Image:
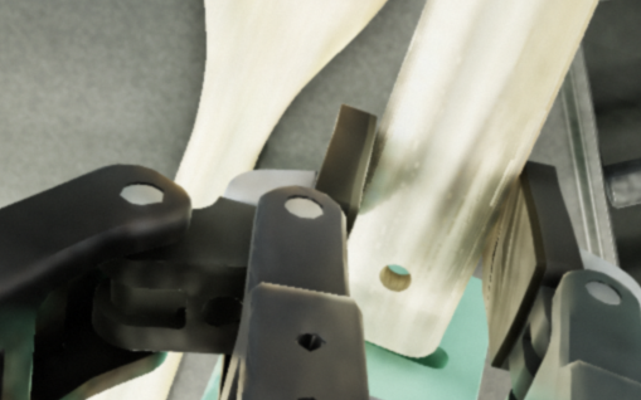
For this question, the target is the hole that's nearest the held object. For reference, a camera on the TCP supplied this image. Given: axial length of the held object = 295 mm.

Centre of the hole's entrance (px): (387, 337)
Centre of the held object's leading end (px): (372, 333)
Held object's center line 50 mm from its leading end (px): (451, 139)
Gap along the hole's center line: 3 mm
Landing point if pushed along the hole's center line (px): (368, 341)
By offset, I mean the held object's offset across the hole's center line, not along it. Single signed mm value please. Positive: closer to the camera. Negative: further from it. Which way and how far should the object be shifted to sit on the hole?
-3
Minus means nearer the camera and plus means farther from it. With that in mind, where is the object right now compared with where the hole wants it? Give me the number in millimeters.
-3 mm
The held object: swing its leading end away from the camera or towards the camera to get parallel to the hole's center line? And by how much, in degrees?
Away, 0.9 degrees
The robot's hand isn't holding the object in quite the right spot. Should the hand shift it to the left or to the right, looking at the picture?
It should shift it to the right.
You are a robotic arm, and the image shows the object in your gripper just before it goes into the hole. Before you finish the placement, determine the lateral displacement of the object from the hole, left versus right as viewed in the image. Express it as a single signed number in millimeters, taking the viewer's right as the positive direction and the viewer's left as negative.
-3 mm
